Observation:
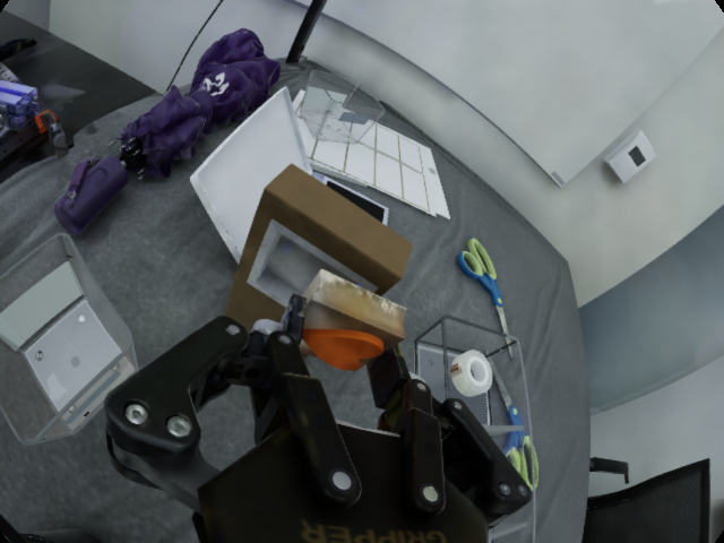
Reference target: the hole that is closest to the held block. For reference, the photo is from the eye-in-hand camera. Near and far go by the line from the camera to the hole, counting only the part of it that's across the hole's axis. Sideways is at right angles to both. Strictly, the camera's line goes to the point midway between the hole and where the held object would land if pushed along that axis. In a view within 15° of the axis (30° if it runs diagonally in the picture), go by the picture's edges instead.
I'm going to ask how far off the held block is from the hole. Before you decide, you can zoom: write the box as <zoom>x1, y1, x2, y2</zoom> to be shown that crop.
<zoom>80, 120, 470, 510</zoom>
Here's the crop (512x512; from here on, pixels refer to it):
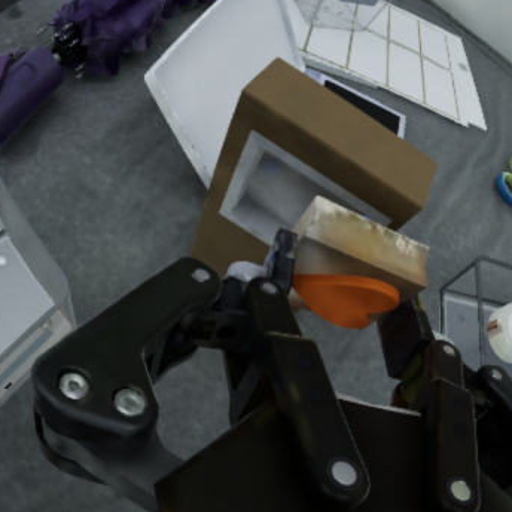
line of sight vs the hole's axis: 56 degrees
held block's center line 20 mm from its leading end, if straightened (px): (327, 293)
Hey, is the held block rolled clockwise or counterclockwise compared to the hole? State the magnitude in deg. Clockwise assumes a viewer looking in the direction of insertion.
0 degrees
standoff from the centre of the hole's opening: 8.4 mm
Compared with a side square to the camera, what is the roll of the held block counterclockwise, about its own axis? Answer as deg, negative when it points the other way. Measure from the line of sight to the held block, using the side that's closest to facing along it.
-20
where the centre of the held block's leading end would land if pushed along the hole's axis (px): (352, 237)
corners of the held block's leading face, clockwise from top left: (317, 193), (430, 246), (367, 296), (272, 257)
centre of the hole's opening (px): (293, 216)
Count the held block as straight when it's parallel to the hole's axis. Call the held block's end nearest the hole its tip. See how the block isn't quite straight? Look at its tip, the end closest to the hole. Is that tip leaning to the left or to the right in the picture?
Left
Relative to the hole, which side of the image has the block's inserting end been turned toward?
Left
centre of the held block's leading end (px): (345, 253)
